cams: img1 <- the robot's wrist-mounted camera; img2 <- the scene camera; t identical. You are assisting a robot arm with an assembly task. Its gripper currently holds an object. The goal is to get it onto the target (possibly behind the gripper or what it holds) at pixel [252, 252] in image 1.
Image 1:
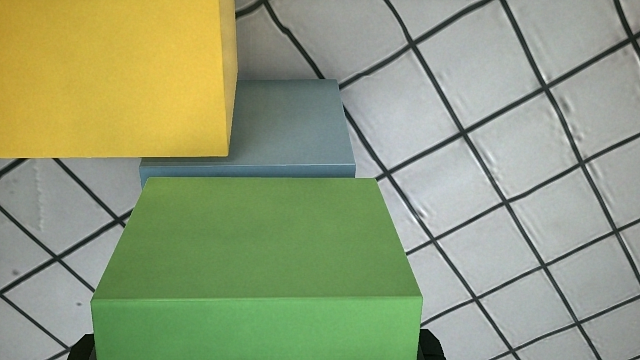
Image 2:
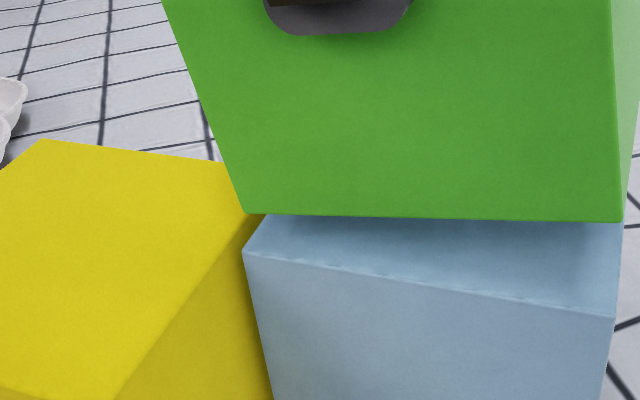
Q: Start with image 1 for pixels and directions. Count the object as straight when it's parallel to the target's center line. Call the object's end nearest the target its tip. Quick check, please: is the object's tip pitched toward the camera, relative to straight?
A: No

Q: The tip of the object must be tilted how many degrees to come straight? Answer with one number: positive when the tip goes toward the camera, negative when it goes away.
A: +10°

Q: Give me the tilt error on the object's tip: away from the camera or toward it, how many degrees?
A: Away from the camera, 10°

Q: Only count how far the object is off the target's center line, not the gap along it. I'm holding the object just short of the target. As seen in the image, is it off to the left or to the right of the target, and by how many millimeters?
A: To the right, 3.8 mm

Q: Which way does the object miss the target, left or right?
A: right
